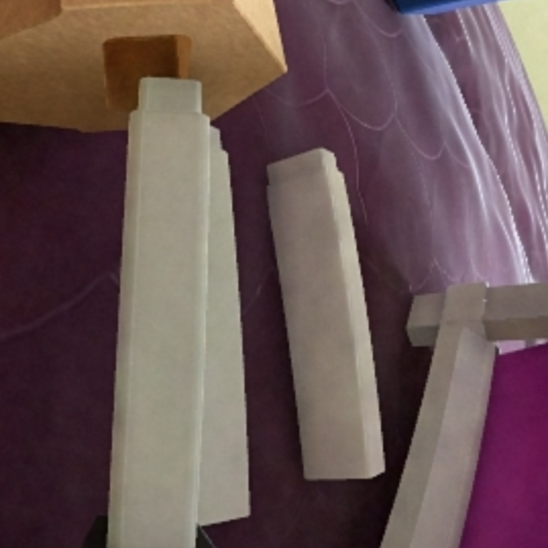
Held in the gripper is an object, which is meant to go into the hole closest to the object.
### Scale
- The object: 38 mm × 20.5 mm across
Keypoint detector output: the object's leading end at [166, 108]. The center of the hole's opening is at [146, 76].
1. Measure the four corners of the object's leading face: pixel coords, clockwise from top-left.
[140, 76], [202, 80], [189, 135], [136, 132]
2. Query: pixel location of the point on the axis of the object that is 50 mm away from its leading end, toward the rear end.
[160, 277]
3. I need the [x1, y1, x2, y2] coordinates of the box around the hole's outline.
[100, 34, 193, 112]
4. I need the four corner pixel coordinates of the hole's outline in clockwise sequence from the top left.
[100, 38], [193, 34], [182, 108], [107, 112]
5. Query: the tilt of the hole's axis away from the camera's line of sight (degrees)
60°
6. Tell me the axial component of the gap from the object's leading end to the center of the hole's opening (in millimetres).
3 mm
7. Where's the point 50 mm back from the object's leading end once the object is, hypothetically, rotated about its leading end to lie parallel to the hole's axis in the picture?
[182, 277]
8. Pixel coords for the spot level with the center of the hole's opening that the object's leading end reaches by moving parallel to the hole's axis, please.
[165, 99]
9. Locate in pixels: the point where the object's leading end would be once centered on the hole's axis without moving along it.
[146, 85]
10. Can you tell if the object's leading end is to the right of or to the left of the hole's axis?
Right
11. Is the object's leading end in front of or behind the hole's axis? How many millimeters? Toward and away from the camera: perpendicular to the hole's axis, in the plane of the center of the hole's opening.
Behind, 14 mm
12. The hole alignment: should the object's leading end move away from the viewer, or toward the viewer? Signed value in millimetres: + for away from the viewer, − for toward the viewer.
-14
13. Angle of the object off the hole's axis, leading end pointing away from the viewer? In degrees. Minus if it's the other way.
1
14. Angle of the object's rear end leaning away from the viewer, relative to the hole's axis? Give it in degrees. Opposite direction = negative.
-1
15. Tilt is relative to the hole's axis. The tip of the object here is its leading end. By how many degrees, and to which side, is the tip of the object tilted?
7° to the right
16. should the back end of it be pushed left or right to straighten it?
right
